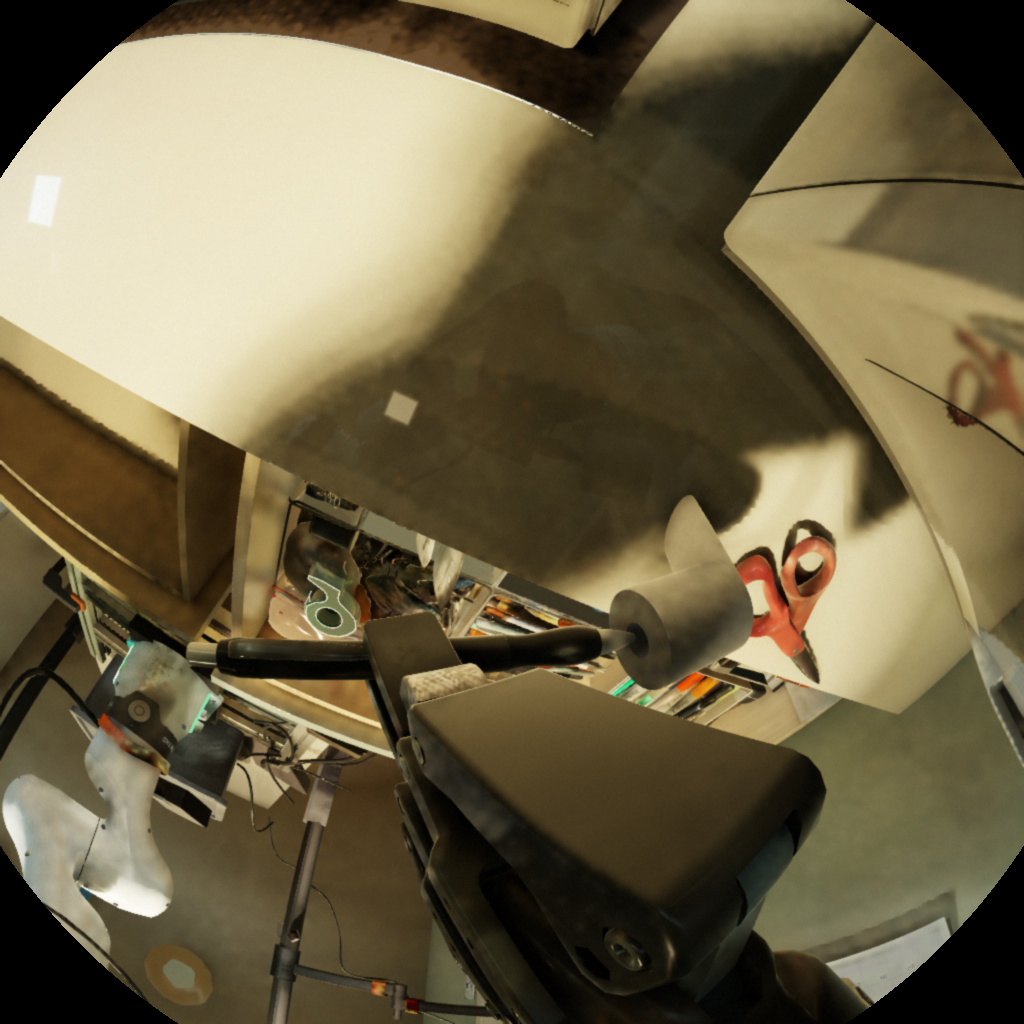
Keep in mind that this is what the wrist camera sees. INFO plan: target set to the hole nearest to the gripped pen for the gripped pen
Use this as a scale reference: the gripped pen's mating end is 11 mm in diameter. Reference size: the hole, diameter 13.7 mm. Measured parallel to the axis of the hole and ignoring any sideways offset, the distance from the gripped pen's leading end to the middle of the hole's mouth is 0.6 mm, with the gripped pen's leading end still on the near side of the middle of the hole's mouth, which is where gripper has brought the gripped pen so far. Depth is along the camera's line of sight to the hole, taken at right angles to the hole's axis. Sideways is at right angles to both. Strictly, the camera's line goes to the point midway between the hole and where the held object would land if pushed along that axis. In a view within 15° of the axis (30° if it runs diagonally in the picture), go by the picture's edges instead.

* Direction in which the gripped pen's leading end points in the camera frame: [0.94, 0.02, 0.33]
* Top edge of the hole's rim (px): [630, 622]
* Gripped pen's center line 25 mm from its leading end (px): [571, 645]
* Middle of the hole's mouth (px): [637, 640]
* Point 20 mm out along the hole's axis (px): [588, 658]
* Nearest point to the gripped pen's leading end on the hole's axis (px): [635, 641]
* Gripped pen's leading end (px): [634, 637]
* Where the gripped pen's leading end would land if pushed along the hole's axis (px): [635, 636]
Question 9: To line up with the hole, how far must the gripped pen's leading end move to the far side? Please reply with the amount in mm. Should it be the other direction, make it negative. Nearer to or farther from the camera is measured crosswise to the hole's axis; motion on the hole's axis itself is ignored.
-0.1
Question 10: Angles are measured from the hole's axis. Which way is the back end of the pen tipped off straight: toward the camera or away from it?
The back end is tipped toward the camera.
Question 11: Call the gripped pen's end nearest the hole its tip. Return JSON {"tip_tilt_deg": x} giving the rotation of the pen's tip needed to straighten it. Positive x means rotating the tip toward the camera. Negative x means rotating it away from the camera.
{"tip_tilt_deg": 5}
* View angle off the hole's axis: 60 deg
